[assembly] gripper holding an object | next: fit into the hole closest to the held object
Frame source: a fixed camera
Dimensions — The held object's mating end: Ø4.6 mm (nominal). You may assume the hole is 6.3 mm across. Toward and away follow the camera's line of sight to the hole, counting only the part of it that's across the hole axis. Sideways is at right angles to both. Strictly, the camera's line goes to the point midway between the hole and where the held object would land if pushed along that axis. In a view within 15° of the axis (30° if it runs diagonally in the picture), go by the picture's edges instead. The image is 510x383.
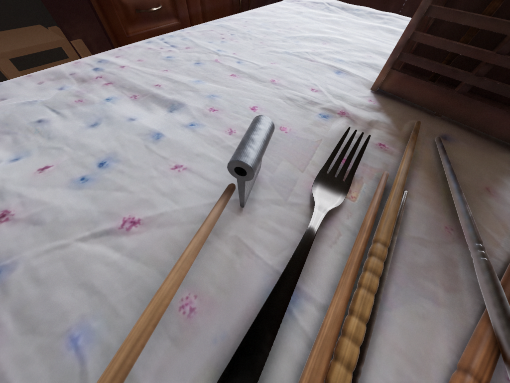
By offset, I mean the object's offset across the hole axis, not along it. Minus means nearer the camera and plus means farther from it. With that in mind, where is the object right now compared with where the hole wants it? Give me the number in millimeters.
+5 mm
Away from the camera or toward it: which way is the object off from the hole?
away
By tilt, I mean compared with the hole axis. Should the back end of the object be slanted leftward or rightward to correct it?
It should be slanted rightward.
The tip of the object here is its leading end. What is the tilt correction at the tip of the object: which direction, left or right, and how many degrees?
Left, 4°
